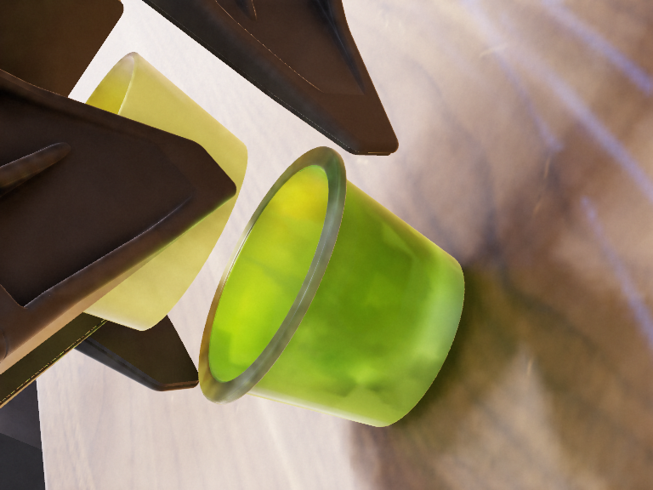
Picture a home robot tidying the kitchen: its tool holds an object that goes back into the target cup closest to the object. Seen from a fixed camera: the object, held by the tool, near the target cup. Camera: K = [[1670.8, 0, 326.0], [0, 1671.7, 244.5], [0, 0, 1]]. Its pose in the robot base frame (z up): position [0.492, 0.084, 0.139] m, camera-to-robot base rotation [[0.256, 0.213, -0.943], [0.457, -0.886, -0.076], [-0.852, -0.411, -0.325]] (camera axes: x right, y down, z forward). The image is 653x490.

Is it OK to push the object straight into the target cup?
No. Swing the object's tail end 3.9° down in the image, pivoting on its leading end. Then guide it straight in.
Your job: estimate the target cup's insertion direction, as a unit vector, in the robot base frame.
[0.00, 0.00, -1.00]
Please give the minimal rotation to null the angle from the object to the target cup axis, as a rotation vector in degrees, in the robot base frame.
[4, 2, 0]
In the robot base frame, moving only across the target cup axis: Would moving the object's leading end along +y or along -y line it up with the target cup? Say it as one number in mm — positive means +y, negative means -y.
0.0
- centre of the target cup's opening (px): [265, 271]
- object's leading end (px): [190, 236]
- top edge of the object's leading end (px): [243, 142]
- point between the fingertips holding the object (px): [149, 233]
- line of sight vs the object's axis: 76.6°
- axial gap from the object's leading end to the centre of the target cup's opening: 17.0 mm
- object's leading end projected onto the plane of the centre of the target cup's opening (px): [264, 271]
